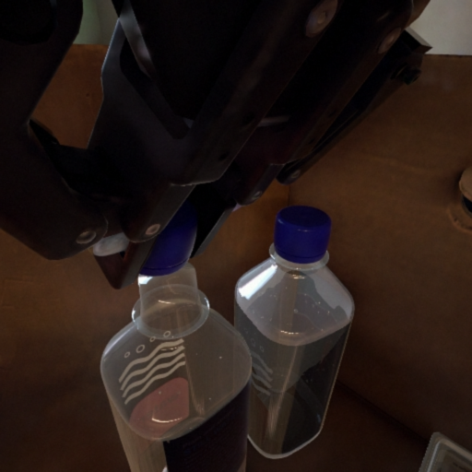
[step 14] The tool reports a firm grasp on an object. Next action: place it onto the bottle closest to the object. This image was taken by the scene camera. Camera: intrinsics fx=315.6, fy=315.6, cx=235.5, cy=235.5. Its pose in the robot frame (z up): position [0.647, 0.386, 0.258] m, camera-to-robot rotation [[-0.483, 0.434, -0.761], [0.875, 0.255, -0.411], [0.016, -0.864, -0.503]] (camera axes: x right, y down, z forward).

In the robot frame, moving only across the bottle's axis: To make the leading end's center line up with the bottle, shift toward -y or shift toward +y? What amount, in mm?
6 mm +y
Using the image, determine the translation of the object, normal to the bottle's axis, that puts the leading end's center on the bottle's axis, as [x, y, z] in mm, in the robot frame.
[0.3, 6.2, 0.0]
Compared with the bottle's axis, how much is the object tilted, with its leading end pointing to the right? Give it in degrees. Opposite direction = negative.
-10.4
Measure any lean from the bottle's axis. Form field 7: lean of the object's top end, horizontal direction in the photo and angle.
Right, 10.4°
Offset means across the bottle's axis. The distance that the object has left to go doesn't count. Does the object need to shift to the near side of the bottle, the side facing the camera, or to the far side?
near
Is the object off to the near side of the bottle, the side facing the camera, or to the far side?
far
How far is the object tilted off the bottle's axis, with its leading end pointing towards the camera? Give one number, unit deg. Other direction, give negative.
-9.8
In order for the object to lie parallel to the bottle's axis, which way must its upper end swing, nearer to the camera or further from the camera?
Further
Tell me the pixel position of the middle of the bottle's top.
(167, 274)
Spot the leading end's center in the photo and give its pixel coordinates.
(153, 252)
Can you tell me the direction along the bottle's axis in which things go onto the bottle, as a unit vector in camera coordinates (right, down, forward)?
[-0.02, 0.86, 0.50]
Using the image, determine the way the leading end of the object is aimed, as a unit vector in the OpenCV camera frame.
[-0.23, 0.78, 0.58]
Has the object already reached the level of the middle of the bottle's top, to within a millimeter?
No
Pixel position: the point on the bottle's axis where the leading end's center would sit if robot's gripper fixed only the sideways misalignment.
(165, 256)
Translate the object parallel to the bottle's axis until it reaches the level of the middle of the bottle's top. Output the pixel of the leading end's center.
(156, 269)
